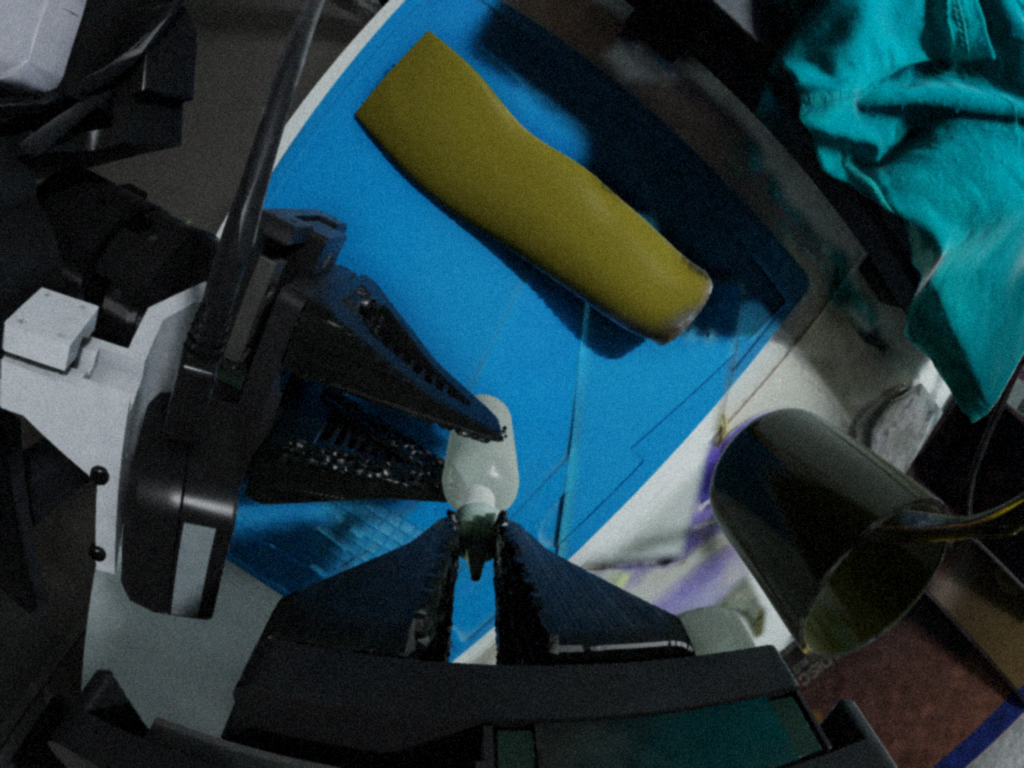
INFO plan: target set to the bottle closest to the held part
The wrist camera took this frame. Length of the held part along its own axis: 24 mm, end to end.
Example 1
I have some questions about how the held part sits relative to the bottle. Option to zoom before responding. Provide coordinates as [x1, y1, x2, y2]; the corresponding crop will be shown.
[410, 480, 540, 610]
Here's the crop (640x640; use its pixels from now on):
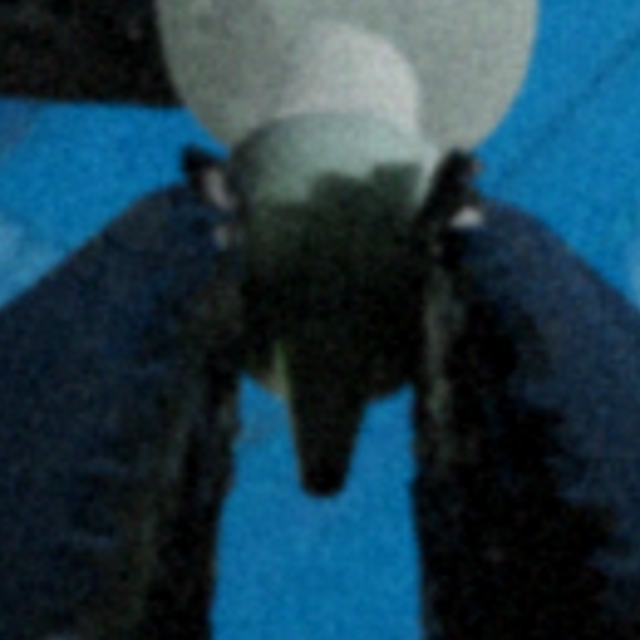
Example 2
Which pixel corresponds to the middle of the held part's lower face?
(334, 200)
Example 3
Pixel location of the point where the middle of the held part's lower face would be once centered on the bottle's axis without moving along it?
(331, 200)
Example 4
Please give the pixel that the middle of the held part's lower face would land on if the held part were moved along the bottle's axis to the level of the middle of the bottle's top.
(335, 171)
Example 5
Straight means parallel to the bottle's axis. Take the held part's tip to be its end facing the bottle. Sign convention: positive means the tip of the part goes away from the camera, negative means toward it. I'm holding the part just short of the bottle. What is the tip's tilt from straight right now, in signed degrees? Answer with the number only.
-6.2
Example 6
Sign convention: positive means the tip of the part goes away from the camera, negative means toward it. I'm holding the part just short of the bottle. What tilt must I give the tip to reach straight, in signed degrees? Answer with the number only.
6.2
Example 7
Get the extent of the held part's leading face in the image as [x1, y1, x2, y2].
[214, 106, 455, 288]
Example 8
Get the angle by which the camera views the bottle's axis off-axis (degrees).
33.8 degrees
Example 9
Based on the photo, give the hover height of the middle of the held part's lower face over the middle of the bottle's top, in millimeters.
3.2 mm
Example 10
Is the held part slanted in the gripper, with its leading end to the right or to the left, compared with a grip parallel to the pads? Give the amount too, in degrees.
0.0 degrees
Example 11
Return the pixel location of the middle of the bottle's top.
(332, 171)
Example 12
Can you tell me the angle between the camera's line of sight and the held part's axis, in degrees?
40.6 degrees
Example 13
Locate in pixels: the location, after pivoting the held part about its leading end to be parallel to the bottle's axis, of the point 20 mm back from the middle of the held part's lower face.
(328, 405)
